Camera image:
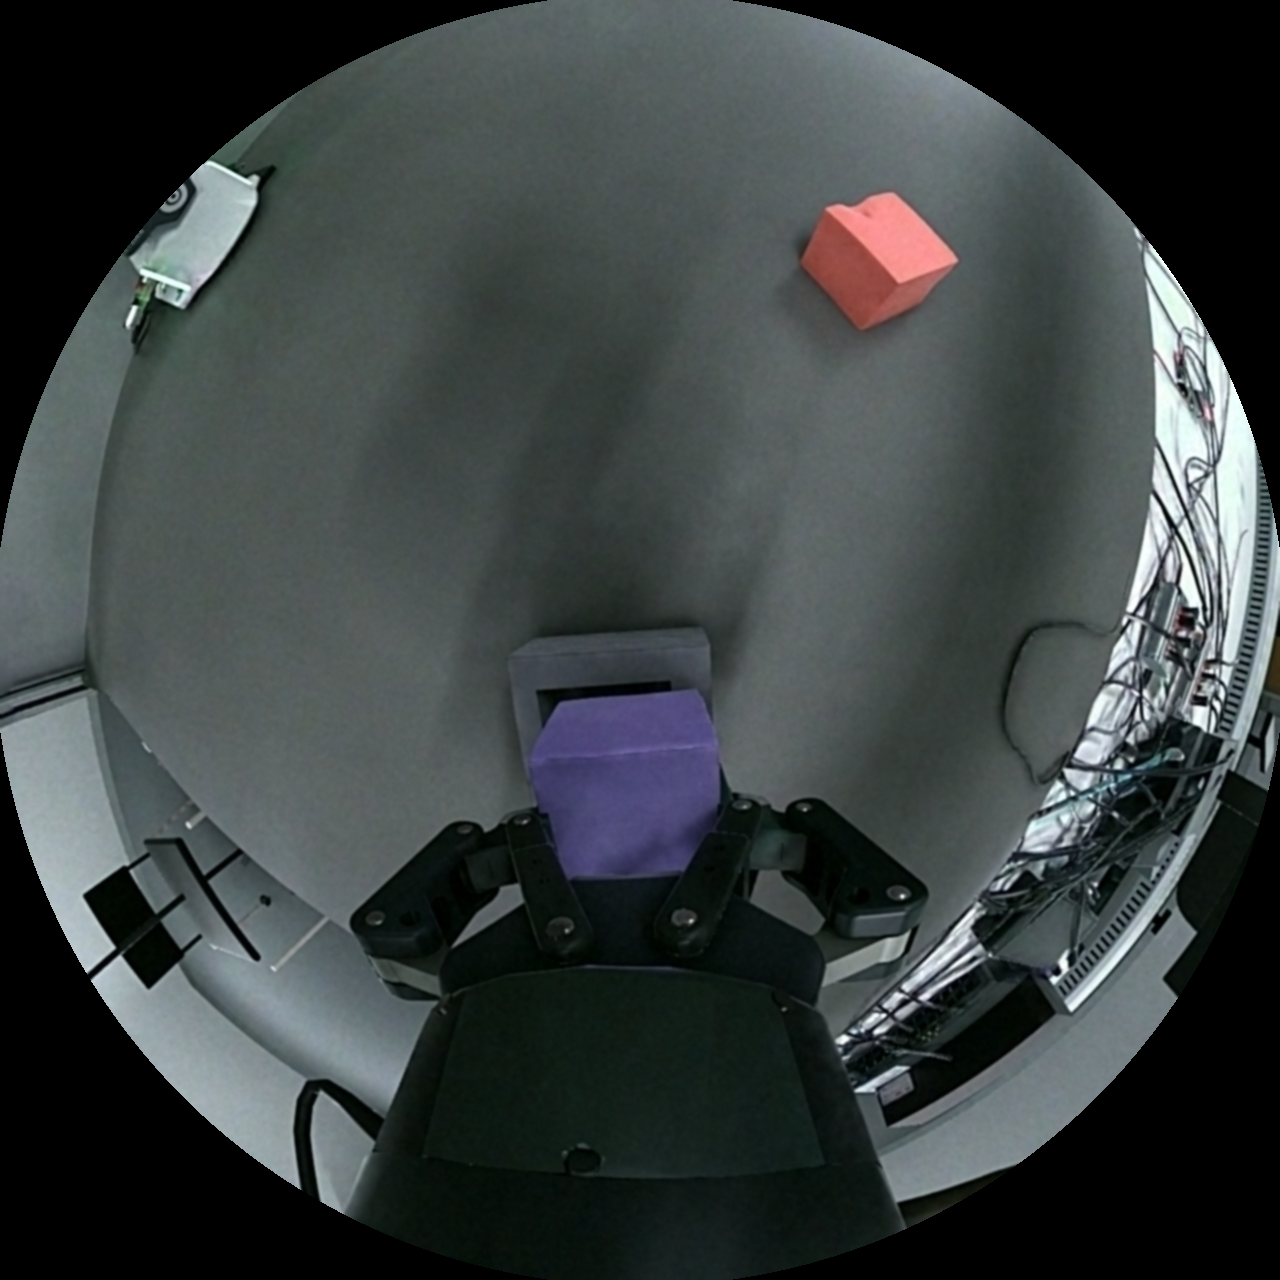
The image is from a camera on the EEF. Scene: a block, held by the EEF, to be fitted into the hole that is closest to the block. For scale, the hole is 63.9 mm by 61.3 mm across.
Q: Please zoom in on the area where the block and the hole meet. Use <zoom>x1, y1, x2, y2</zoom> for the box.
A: <zoom>440, 510, 800, 870</zoom>
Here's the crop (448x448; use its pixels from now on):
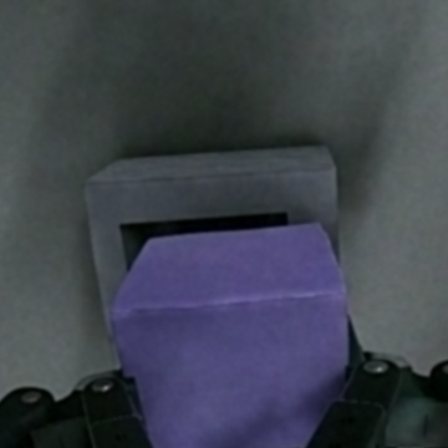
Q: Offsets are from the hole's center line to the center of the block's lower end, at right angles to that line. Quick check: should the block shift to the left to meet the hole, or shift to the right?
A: It should shift to the left.
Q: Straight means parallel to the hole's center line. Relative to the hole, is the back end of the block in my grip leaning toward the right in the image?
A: Yes
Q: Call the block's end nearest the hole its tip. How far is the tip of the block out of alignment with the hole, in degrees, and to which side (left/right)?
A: 4.8 degrees, left
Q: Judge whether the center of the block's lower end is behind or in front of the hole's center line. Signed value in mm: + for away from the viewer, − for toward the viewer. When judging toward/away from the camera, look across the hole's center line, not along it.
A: -3.1
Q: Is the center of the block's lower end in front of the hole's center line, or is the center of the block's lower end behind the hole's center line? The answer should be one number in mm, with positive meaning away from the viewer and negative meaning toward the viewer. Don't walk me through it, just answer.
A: -3.1
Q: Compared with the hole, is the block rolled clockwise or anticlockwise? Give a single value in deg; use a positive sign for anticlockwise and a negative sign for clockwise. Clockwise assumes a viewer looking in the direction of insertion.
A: -0.1
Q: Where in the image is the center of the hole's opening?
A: (210, 293)
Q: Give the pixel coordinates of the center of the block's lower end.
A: (239, 302)
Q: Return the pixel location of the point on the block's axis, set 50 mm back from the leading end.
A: (239, 377)
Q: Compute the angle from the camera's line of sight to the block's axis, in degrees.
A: 26.3°
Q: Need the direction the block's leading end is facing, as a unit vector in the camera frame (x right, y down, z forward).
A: [-0.02, -0.20, 0.98]
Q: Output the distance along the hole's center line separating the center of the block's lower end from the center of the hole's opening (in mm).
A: 7.7 mm
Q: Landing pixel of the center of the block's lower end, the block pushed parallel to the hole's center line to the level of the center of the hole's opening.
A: (241, 294)
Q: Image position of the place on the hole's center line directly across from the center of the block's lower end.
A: (207, 302)
